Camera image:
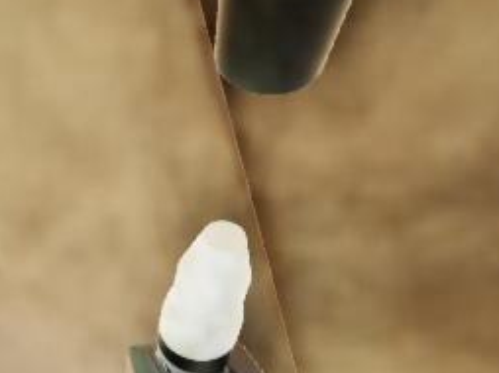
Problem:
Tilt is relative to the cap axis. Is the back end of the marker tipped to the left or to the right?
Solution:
left
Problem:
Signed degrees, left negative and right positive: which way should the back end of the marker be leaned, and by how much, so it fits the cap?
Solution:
+2°
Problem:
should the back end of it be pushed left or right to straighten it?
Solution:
right
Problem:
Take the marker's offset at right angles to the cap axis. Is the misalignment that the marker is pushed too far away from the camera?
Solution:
No
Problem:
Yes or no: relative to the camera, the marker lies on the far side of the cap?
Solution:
No
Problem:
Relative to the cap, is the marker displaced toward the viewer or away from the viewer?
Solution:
Toward the viewer
